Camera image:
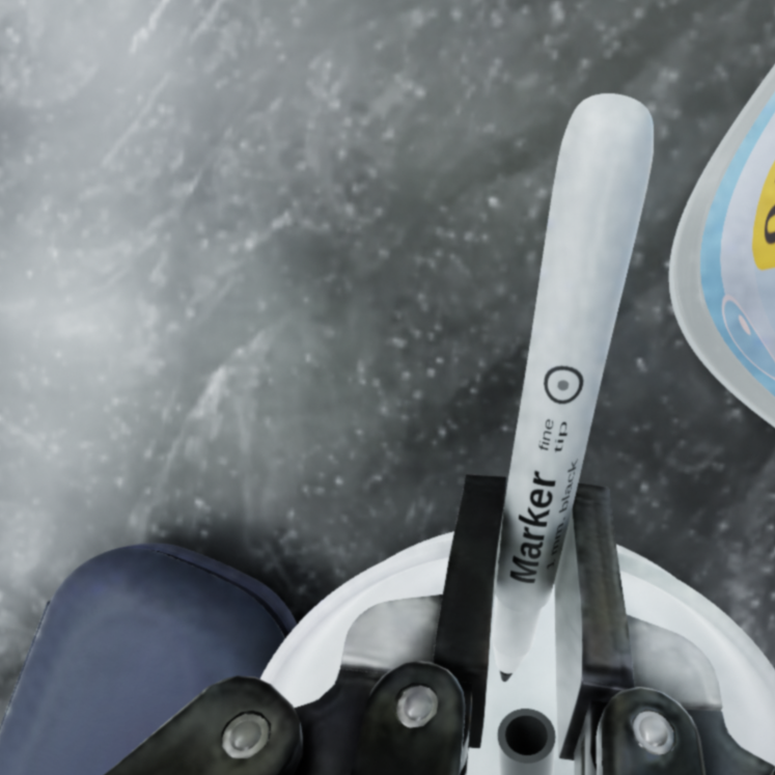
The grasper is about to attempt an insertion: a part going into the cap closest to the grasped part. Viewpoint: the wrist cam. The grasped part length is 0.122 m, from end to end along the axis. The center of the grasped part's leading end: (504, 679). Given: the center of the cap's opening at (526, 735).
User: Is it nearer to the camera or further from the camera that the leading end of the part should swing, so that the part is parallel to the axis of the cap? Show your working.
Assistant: Leading end at (504, 679)
50 mm back along its center line: (532, 535)
If it were straight, that would be at (499, 507)
The difference has a component of 25.8 px nearer to the camera
At about 4.0 px/mm, that's 25.8 / 4.0 = 6.4 mm
Its back end leans asin(6.4 / 50) = 7° that way, so its leading end points further from the camera
Answer: Nearer
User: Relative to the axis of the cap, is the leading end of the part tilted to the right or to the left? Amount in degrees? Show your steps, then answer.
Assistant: Leading end at (504, 679)
50 mm back along its center line: (532, 535)
If it were straight, that would be at (499, 507)
The difference has a component of 32.0 px to the right
At about 5.77 px/mm, that's 32.0 / 5.77 = 5.5 mm
Its back end leans asin(5.5 / 50) = 6° that way, so its leading end points to the left
Answer: Left, 6 deg
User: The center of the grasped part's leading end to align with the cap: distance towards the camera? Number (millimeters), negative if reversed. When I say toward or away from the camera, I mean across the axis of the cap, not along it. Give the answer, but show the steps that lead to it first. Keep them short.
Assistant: Leading end at (504, 679), cap at (526, 735)
Gap along the axis ≈ 13.3 mm
Pushed straight in, it lands at (505, 715)
Its miss has a component of 19.8 px further from the camera
Scale that way ≈ 4.15 px/mm
Offset = 19.8 / 4.15 = 4.8 mm
Answer: 4.8
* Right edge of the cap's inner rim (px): (547, 735)
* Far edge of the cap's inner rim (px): (525, 715)
